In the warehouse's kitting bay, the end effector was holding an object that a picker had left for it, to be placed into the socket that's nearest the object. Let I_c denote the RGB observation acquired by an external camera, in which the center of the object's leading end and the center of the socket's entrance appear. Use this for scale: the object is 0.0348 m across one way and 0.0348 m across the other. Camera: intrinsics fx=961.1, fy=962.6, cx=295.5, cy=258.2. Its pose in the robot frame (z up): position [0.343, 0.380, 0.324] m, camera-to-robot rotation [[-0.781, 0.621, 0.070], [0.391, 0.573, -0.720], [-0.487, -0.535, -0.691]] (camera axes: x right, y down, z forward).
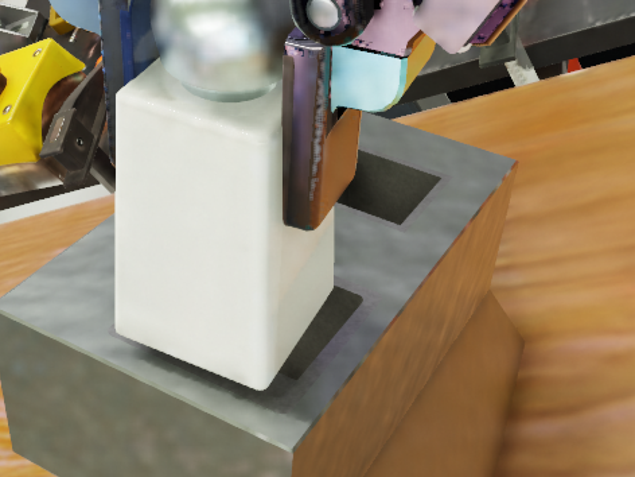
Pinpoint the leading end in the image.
(228, 309)

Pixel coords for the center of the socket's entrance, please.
(249, 313)

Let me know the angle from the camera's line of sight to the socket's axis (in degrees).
50

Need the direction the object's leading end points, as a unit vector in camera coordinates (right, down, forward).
[-0.05, 0.75, 0.66]

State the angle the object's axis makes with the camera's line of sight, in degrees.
45

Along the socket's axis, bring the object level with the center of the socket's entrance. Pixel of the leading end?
(227, 329)

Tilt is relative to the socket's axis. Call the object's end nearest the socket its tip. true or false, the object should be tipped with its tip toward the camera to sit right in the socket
true

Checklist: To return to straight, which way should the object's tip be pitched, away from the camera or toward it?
The tip should be pitched 4° toward the camera.

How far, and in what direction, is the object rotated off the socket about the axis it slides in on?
5 degrees counterclockwise

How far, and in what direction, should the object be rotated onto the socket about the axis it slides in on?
5 degrees clockwise

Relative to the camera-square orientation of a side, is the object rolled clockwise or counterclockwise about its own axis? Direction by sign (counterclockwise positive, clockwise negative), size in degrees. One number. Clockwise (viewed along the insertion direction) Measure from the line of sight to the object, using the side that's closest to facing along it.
-28

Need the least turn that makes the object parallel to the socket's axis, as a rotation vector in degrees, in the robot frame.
[3, -2, 2]

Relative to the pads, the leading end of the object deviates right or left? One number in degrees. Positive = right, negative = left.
0

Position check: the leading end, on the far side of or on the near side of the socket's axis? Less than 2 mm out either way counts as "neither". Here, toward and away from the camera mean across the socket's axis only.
Near side

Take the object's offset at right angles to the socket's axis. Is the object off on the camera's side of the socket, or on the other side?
the camera's side

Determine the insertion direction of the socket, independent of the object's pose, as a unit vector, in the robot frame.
[0.58, 0.00, -0.81]

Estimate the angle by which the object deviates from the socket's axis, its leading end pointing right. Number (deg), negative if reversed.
1

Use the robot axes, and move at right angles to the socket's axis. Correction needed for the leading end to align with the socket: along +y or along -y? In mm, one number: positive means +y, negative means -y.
-3.6

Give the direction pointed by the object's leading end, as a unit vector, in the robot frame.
[0.55, -0.07, -0.83]

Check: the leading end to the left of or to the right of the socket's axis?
Left

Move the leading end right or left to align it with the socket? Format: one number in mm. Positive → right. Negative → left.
4.7
